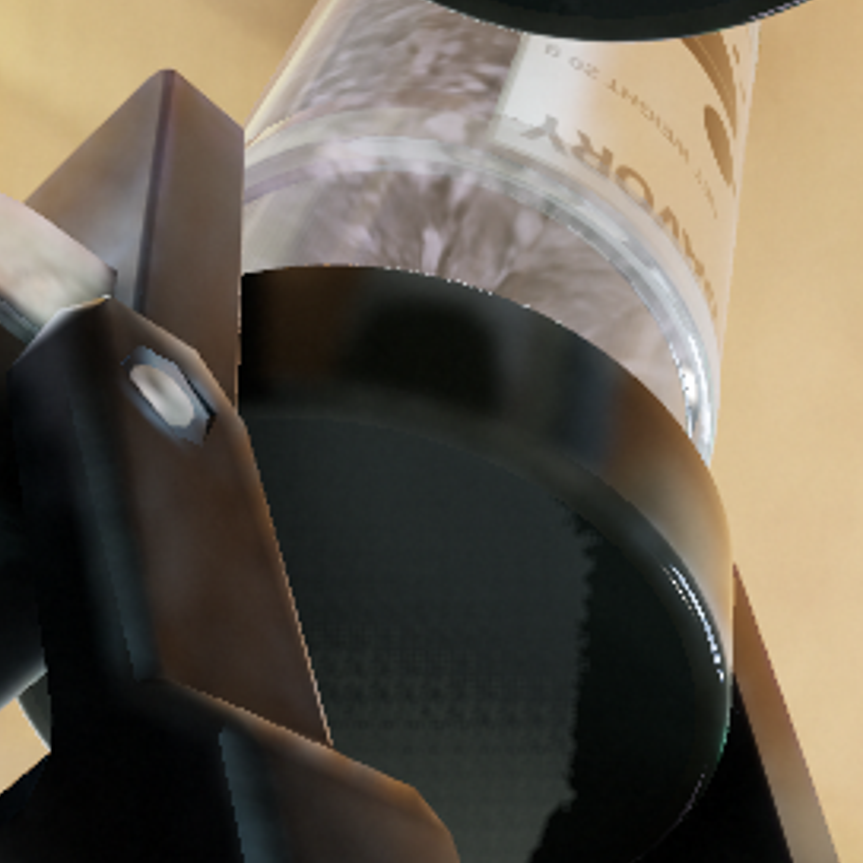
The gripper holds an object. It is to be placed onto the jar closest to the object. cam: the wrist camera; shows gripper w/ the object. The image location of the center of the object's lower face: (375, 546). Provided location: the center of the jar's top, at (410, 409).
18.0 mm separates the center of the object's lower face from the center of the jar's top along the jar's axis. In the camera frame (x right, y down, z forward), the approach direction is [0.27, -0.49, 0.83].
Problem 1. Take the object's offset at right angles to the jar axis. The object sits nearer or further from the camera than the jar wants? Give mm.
Nearer, 2.2 mm.
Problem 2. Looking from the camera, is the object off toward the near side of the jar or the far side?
Near side
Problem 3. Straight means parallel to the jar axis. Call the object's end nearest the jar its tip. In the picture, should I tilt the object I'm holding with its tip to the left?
No
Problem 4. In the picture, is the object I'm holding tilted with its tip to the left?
Yes
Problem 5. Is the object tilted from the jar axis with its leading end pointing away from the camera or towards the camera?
towards
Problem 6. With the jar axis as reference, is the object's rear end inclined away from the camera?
yes
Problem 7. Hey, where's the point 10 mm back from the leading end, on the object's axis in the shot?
(349, 660)
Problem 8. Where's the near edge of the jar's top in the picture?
(494, 164)
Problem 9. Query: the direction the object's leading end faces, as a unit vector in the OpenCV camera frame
[0.21, -0.55, 0.81]
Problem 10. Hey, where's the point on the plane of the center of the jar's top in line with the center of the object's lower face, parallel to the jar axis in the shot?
(428, 390)
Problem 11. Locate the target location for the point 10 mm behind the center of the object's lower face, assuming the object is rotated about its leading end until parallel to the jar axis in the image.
(340, 651)
